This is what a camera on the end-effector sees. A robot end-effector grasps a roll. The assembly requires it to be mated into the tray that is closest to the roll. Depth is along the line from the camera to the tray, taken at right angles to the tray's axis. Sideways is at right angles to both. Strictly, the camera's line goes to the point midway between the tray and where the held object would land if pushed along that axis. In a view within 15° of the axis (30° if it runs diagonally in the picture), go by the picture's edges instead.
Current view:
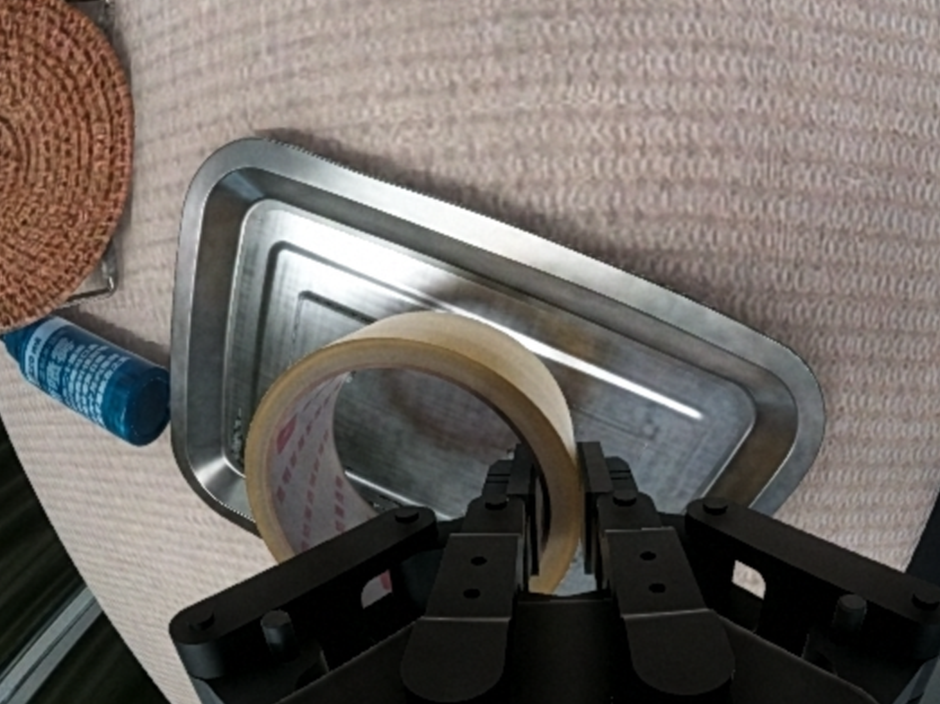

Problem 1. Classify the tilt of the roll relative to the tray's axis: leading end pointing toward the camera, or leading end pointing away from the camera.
away
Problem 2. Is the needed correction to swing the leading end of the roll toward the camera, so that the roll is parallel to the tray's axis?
yes
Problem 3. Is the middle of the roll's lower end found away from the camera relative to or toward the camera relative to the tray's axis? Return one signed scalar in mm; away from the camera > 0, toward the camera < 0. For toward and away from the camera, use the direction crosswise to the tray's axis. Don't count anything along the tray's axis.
-17.6
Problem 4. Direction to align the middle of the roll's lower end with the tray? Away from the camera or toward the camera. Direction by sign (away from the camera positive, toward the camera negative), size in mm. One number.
17.6
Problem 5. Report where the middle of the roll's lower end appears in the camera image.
x=437, y=441
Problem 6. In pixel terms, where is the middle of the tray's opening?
x=430, y=458
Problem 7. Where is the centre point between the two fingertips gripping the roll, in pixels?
x=559, y=483
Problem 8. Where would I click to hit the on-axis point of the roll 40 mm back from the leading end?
x=410, y=490
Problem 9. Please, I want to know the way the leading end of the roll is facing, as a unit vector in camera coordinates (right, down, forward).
[0.01, -0.24, 0.97]
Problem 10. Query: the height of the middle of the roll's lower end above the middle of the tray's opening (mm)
11.9 mm
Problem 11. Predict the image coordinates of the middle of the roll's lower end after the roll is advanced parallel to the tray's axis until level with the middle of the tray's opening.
x=447, y=424
